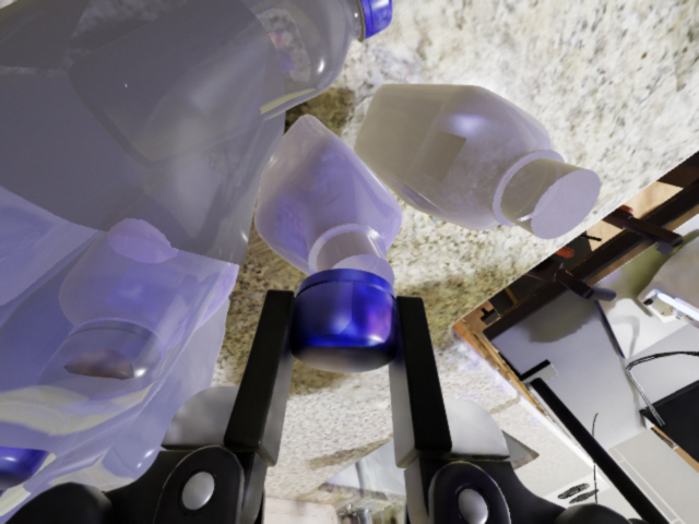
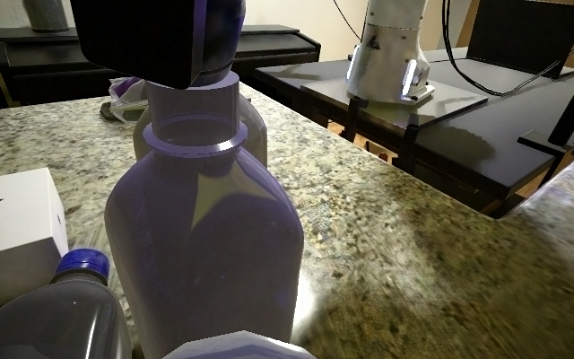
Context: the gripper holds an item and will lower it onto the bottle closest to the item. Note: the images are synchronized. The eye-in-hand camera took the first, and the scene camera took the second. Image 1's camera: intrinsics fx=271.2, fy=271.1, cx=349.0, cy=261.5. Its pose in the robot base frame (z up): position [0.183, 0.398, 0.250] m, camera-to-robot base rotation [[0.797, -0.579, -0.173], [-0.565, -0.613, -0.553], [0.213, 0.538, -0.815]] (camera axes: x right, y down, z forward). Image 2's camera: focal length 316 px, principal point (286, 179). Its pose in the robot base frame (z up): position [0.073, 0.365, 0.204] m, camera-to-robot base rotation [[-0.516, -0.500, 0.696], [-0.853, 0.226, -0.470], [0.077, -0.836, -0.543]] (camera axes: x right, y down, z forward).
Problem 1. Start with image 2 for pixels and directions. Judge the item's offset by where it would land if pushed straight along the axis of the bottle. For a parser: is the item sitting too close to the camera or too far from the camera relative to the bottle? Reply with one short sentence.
It is too close to the camera.
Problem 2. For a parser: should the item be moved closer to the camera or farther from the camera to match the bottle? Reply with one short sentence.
It should be moved farther from the camera.
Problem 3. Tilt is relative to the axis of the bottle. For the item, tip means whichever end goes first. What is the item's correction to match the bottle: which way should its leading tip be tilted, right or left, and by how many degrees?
Right, 12 degrees
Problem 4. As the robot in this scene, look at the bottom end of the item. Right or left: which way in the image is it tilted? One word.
left
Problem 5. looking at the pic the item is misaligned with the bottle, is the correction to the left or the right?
to the right
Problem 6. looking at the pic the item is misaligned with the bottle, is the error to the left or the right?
to the left
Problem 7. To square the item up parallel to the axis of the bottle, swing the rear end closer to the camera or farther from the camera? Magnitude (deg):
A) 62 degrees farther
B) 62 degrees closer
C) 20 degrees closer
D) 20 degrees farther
D
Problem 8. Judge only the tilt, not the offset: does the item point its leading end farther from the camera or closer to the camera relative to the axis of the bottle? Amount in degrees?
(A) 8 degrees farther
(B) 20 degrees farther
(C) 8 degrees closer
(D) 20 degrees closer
B
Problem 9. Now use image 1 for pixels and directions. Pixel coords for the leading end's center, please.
(346, 297)
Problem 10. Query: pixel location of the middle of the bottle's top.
(359, 286)
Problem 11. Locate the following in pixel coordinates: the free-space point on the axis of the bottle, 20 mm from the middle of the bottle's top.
(375, 329)
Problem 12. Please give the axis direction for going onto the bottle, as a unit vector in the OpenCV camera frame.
[-0.21, -0.54, 0.82]
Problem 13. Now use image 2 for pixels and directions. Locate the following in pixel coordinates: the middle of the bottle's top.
(193, 75)
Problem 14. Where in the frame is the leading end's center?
(171, 48)
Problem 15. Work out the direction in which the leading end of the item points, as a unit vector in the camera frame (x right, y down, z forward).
[-0.37, 0.61, 0.70]
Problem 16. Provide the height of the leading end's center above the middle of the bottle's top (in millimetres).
8 mm
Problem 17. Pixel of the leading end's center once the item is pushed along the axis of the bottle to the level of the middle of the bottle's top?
(175, 80)
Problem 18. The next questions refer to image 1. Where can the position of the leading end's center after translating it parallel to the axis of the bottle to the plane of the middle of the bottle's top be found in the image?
(341, 282)
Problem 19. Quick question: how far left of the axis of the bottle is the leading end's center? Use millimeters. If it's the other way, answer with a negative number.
5
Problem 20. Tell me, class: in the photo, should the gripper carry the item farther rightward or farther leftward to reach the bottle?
It should carry it farther rightward.
